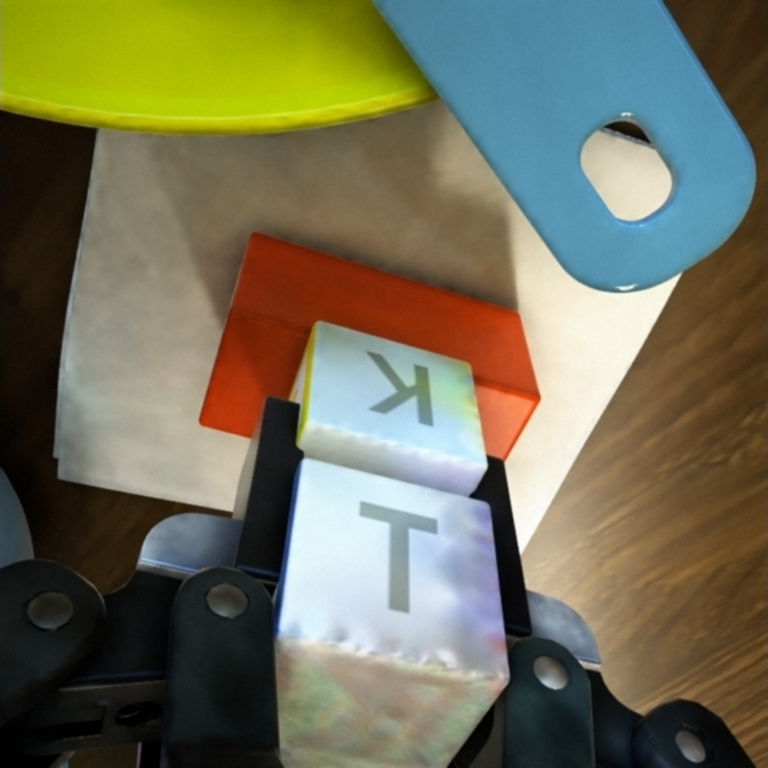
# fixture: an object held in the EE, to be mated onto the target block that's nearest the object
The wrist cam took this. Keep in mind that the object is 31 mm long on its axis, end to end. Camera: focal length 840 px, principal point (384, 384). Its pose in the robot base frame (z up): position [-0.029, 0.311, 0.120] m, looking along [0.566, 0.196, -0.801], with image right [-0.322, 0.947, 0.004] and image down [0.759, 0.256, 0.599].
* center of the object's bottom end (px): (368, 542)
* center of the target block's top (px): (370, 509)
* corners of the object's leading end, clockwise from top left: (302, 451), (492, 500), (423, 618), (254, 580)
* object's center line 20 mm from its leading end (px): (363, 650)
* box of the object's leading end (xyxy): [254, 451, 492, 618]
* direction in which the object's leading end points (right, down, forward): [0.01, -0.60, 0.80]
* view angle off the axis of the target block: 45°
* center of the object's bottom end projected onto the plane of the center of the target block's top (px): (368, 519)
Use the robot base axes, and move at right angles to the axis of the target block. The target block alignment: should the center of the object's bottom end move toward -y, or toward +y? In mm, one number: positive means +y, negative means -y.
0
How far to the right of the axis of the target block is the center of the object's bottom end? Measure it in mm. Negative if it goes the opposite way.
0
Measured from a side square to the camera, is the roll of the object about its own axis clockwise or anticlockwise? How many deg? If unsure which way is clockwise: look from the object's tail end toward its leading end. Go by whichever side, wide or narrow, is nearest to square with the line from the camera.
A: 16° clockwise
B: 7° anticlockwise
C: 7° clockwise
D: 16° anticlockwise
A
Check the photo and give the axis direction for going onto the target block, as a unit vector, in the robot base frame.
[0.00, 0.00, -1.00]
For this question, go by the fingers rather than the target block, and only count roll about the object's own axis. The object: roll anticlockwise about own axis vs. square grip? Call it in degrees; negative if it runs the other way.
0
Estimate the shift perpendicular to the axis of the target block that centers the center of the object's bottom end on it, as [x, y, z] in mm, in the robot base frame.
[-2.2, -0.4, 0.0]
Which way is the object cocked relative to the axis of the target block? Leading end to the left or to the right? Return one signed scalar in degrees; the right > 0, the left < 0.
1
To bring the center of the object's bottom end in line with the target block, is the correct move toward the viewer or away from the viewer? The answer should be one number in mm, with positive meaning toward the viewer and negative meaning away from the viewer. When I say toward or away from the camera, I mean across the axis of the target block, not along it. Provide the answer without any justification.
2
